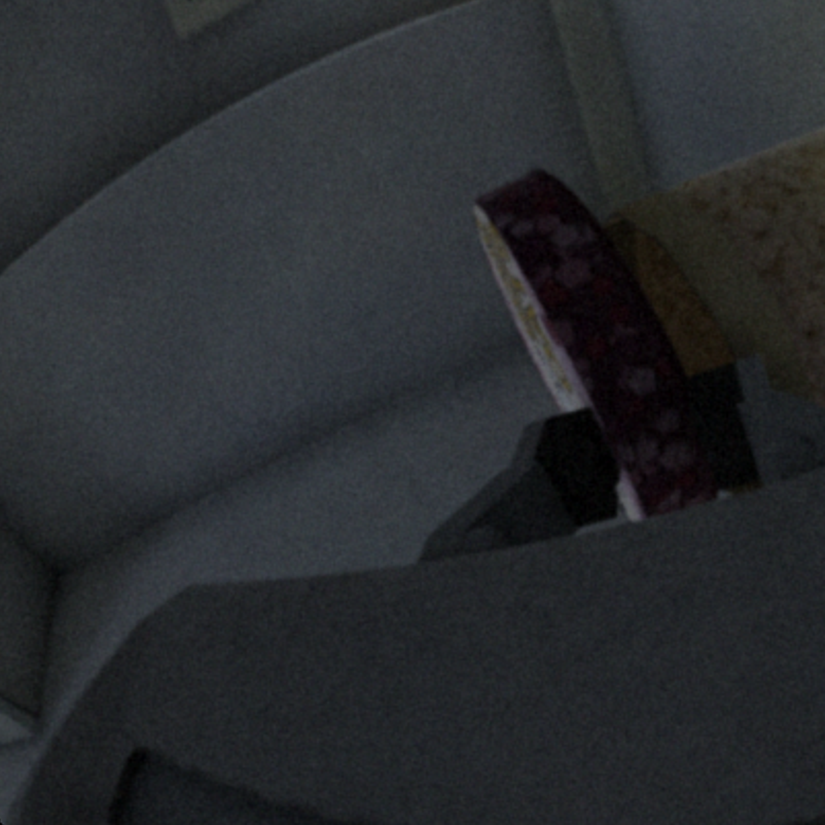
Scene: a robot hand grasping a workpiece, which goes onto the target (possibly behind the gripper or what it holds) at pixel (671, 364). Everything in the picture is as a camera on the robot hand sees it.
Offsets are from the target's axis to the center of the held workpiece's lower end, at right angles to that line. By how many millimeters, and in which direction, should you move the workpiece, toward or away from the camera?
6 mm away from the camera
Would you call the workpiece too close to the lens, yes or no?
Yes
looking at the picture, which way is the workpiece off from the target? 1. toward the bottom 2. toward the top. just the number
2
